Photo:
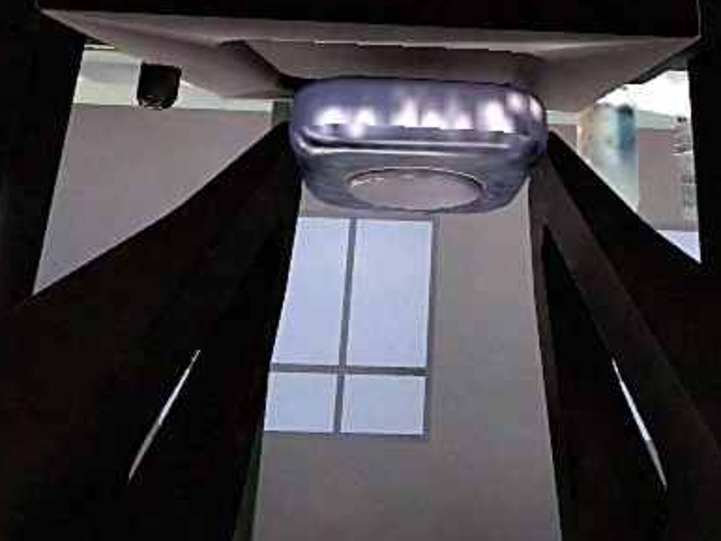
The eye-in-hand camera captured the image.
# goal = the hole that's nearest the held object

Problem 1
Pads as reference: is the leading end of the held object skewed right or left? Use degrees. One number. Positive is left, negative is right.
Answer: 0

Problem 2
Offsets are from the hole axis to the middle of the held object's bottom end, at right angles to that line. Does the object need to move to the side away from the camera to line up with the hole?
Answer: No

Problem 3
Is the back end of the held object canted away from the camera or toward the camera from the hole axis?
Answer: Toward

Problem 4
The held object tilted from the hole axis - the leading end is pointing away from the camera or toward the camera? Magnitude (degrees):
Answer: Away, 14 degrees

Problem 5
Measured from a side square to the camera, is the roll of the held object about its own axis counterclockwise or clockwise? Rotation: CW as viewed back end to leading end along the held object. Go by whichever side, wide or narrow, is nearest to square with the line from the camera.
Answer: Clockwise

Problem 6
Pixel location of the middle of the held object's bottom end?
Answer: (417, 126)

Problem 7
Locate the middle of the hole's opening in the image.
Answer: (389, 77)

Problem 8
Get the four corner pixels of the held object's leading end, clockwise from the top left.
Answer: (290, 67), (555, 81), (508, 168), (314, 159)

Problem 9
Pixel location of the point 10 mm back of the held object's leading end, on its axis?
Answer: (414, 185)

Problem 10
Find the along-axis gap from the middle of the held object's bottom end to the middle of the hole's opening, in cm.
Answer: 0.8 cm

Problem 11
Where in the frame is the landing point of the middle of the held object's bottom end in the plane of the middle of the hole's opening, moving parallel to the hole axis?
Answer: (420, 81)
